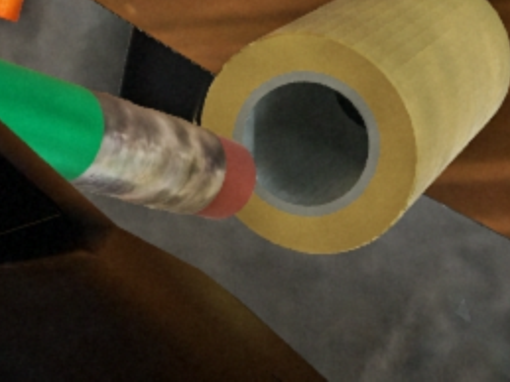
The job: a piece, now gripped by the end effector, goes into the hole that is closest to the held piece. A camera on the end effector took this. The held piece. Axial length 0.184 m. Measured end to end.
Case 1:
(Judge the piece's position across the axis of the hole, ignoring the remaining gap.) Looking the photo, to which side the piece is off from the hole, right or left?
Left
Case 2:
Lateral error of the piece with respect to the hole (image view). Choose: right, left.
Left
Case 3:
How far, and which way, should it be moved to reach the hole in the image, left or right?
1.1 mm right
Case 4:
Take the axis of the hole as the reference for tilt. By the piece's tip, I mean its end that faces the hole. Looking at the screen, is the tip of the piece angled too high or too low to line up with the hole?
Too low
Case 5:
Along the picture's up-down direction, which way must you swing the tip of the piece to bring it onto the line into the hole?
Upward
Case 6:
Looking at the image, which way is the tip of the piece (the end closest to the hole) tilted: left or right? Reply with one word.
right
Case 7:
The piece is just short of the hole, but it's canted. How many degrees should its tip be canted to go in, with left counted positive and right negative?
+17°
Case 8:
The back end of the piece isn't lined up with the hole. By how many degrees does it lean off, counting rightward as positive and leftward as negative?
-17°
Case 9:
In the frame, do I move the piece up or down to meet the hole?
down
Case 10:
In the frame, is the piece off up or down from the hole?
up
